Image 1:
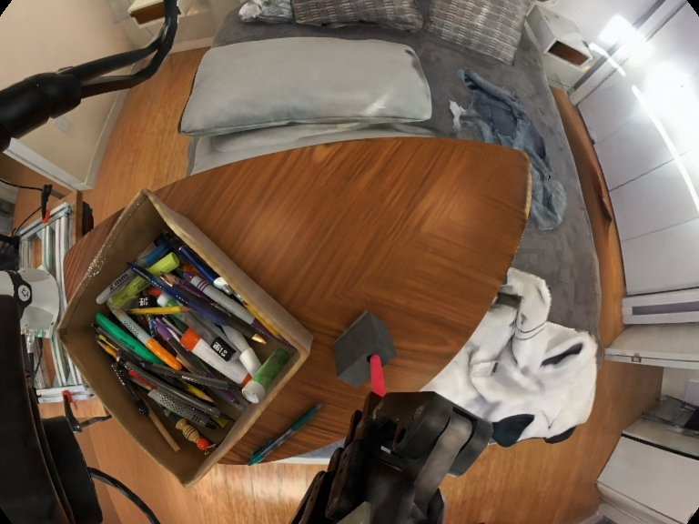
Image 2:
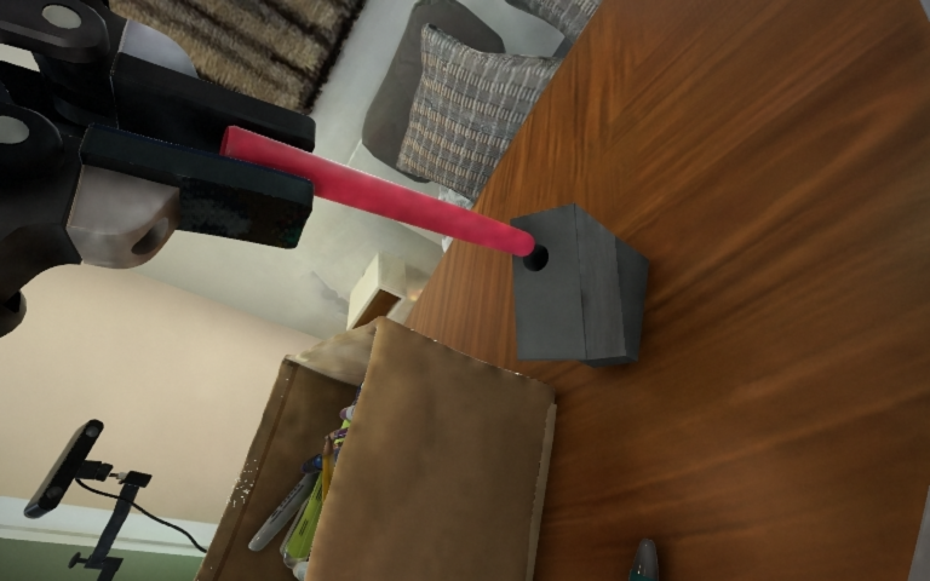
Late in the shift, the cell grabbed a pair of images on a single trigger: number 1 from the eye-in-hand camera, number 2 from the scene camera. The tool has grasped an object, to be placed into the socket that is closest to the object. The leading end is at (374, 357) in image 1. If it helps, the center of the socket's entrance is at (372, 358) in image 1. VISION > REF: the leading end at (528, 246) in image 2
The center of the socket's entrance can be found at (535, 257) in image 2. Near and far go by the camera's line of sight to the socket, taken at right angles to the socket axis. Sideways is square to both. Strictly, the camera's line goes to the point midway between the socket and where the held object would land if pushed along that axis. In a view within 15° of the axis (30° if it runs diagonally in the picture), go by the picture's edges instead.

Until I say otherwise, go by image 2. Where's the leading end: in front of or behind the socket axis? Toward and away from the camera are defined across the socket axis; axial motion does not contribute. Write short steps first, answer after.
Image 2: leading end at (528, 246), socket at (535, 257)
Image 1: leading end at (374, 357), socket at (372, 358)
Let g be the gap along the axis, d the offset away from image 2's camera, and s the offset downward in image 2
s ≈ -2.9 mm
In image 2 it looks 4.2 mm out along the axis: 0.46 g + 0.89 d + 0.02 s = 4.2
In image 1 it looks -0.3 mm out along the axis: 0.66 g - 0.75 d + 0.05 s = -0.3
Solving: g = 3.3 mm, d = 3.1 mm
Answer: Behind
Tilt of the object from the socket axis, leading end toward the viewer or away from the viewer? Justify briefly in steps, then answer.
If it were straight, the object would be seen about 29° from end-on
It's seen about 42° from end-on
Its tail end leans 42 - 29 = 13° away from the viewer, so its leading end points toward the viewer
Answer: Toward
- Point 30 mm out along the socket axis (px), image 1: (377, 381)
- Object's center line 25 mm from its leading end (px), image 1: (376, 372)
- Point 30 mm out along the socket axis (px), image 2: (493, 240)
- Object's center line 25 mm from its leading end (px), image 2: (479, 229)
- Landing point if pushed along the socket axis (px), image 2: (531, 247)
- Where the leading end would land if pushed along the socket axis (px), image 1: (374, 355)
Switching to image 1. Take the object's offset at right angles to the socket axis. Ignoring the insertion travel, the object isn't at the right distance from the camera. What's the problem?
It's too close to the camera.
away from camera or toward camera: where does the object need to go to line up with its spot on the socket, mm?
away from camera, 3.3 mm
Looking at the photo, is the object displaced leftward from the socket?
No
